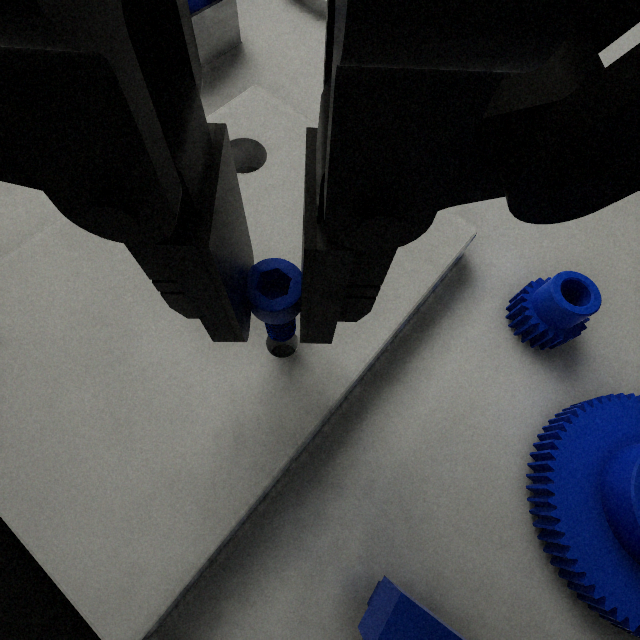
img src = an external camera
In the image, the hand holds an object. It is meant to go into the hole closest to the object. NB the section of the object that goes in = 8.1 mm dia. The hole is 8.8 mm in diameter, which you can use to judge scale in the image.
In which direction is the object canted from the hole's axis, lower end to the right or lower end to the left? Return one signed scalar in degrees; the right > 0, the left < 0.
2
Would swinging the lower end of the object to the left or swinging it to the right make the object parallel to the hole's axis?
Left
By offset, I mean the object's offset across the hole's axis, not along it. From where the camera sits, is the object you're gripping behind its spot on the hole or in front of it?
Behind
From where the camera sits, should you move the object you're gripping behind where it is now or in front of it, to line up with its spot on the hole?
In front
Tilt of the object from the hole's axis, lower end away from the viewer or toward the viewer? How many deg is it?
Away, 3°
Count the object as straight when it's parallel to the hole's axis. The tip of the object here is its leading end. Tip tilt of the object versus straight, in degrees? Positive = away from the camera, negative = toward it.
+3°
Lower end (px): (281, 328)
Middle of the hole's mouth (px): (282, 342)
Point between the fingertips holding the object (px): (274, 286)
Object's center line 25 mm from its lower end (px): (274, 289)
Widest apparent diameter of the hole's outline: 31 px
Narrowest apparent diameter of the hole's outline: 29 px
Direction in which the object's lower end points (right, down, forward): [-0.04, 0.35, 0.93]
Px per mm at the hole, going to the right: 3.5
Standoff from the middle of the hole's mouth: 6 mm
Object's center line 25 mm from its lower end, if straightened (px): (277, 284)
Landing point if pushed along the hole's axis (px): (281, 336)
